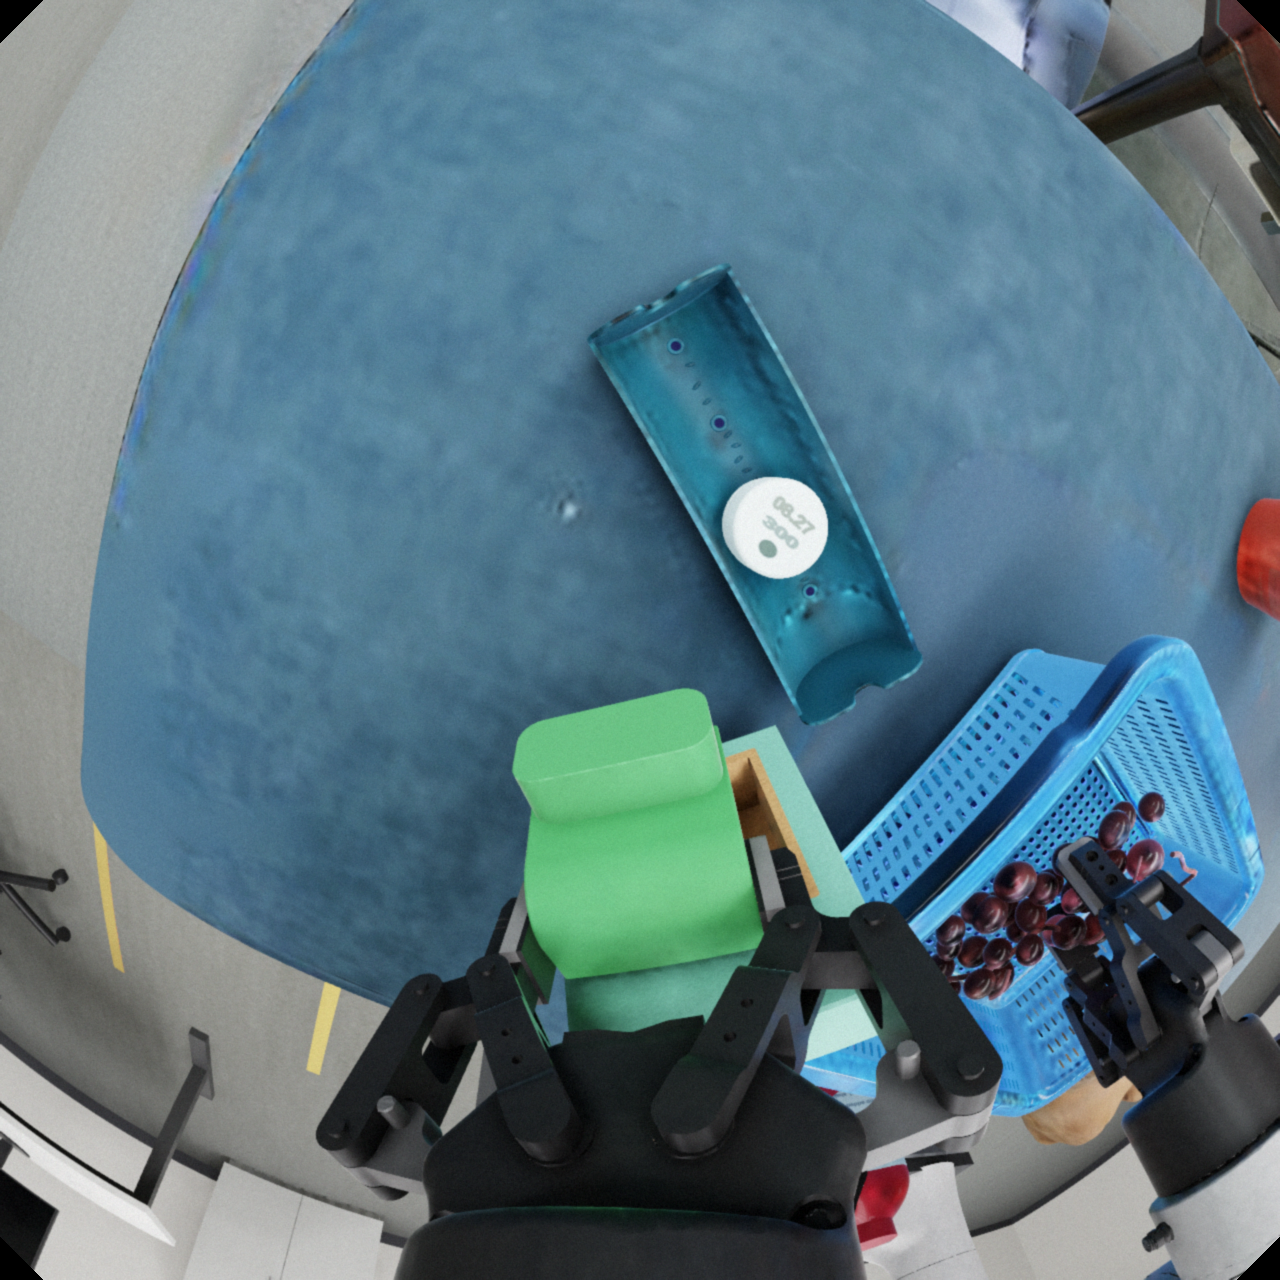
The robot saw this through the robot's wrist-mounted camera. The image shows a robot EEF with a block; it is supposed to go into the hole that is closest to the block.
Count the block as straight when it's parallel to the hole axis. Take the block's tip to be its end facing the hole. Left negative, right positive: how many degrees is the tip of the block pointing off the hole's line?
-1.8°

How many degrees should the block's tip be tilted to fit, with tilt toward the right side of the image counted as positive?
1.8°

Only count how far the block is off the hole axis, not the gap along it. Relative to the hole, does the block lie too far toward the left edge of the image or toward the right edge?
It lies too far toward the left edge.

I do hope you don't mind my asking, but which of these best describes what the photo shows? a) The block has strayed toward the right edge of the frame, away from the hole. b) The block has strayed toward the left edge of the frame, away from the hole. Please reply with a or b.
b

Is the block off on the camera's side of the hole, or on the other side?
the camera's side

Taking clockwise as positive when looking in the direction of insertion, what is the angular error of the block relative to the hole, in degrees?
5.7°

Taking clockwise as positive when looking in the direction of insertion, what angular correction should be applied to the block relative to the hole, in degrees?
-5.7°
